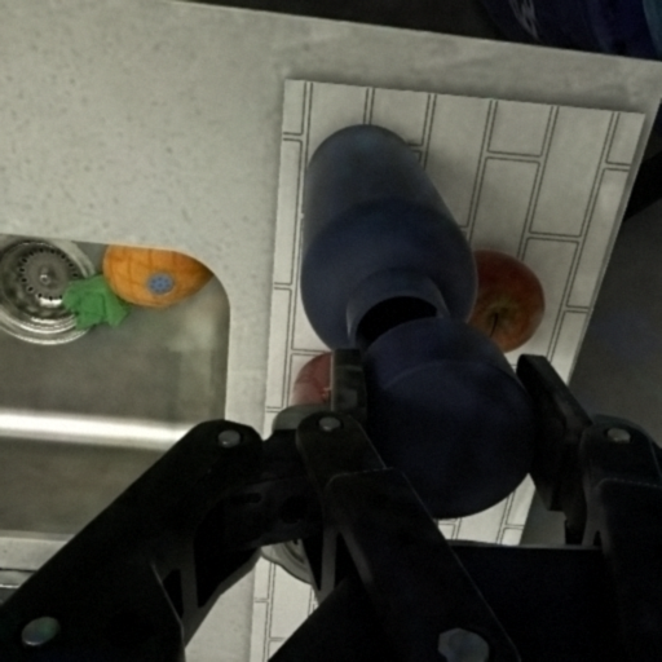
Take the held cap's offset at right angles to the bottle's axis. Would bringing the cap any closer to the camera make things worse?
Yes
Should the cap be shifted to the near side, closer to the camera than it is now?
No
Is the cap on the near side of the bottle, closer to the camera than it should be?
Yes
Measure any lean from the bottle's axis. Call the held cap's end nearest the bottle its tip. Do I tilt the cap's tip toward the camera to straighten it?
Yes.
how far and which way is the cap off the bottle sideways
4.3 mm right
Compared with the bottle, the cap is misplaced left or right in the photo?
Right
